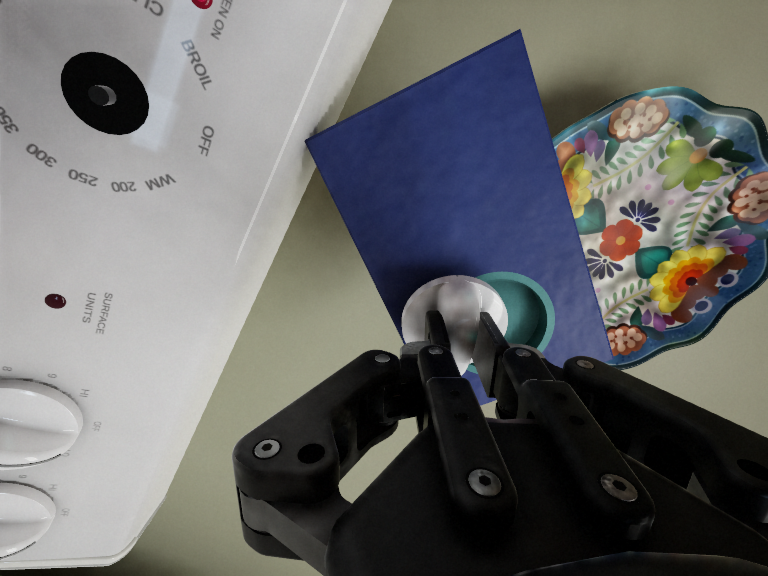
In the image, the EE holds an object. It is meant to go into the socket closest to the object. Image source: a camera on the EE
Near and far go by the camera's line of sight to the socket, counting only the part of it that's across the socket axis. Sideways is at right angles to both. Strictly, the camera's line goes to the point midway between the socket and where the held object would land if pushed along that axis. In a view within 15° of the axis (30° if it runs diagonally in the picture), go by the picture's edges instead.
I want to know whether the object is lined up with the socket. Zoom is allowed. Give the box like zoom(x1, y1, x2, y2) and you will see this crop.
zoom(320, 200, 630, 510)
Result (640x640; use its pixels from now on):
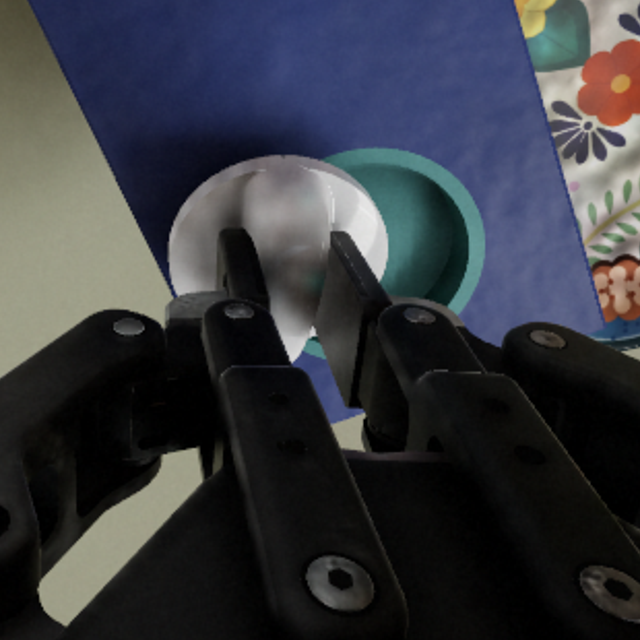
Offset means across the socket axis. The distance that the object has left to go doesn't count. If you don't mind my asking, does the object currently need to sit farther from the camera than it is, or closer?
farther
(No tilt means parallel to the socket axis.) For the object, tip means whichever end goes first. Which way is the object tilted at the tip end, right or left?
Right
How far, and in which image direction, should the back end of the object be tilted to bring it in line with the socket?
5° to the right
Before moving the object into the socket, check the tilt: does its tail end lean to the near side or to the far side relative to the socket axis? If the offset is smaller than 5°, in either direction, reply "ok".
far side
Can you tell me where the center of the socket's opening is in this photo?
(364, 260)
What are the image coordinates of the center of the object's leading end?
(274, 248)
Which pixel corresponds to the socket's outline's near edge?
(322, 175)
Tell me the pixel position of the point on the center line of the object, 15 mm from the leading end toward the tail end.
(284, 287)
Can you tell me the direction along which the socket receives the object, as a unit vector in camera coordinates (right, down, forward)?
[0.02, -0.33, 0.94]
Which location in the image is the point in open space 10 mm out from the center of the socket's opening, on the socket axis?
(375, 278)
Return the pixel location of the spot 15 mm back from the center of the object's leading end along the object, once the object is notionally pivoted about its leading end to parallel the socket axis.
(284, 277)
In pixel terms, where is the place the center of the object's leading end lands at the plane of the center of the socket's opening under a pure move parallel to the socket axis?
(268, 233)
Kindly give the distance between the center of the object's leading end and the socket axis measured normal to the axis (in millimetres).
25.8
